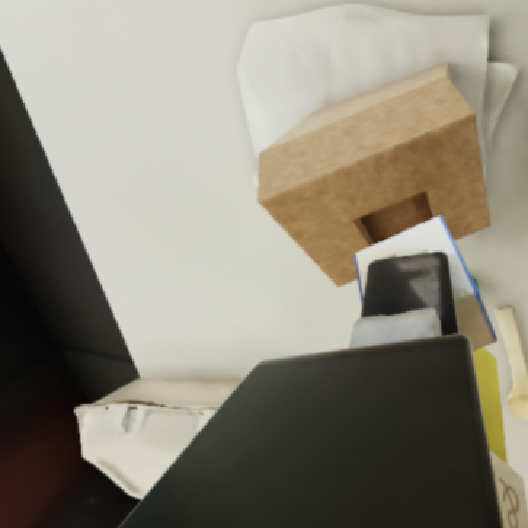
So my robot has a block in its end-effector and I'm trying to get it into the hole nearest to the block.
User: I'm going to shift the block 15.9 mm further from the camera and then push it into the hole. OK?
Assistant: Not yet. Swing the block's back end 5.8° further from the camera, pivoting on its leading end. Twist it 3.0° clockwise, as seen from its back end. Then make that move, and guide it straight in.

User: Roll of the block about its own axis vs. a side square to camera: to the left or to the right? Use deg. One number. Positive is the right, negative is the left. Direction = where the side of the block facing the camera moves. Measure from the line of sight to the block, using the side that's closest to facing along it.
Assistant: -7.9
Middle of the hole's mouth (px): [400, 228]
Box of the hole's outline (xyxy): [352, 190, 441, 261]
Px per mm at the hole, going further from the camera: 1.5
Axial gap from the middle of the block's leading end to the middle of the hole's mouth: 29.2 mm
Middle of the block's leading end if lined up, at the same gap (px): [419, 285]
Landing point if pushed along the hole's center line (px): [393, 203]
